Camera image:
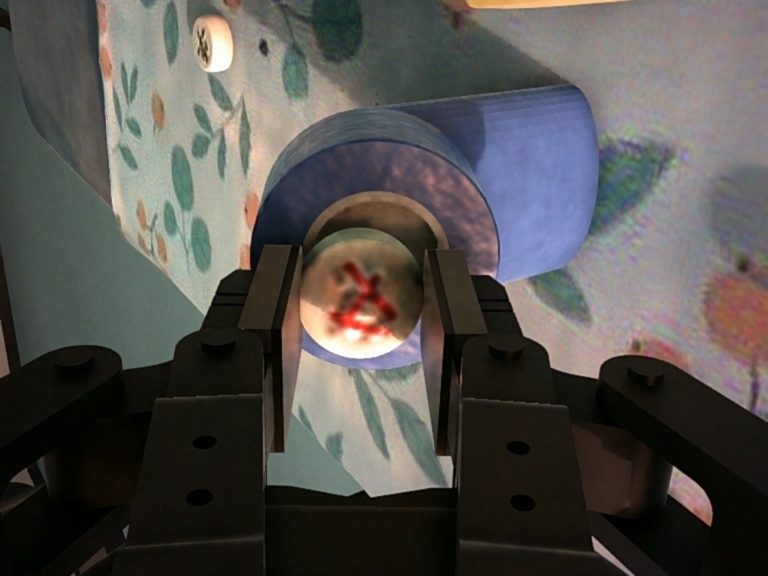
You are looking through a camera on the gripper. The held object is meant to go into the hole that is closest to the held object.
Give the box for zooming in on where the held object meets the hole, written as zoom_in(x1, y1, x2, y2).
zoom_in(190, 100, 510, 420)
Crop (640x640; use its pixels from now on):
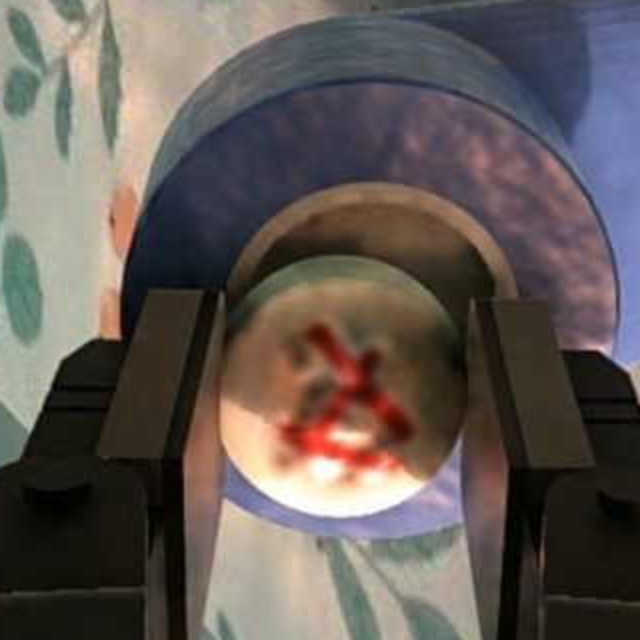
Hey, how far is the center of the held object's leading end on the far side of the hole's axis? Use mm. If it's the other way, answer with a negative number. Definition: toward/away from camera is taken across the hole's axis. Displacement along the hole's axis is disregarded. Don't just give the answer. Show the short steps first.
Leading end at (339, 369), hole at (371, 324)
Gap along the axis ≈ 3.2 mm
Pushed straight in, it lands at (339, 356)
Its miss has a component of 29.4 px further from the camera
Scale that way ≈ 9.12 px/mm
Offset = 29.4 / 9.12 = 3.2 mm
So: 3.2
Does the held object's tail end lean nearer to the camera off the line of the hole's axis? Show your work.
If it were straight, the held object would be seen about 25° from end-on
It's seen about 18° from end-on
Its tail end leans 25 - 18 = 7° nearer to the camera, so its leading end points further from the camera
So: Yes
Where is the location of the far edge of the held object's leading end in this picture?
(348, 482)
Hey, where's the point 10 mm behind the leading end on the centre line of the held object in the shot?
(340, 402)
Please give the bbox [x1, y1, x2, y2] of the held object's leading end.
[218, 251, 460, 482]
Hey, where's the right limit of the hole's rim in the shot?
(501, 315)
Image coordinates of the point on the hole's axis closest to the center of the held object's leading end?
(372, 337)
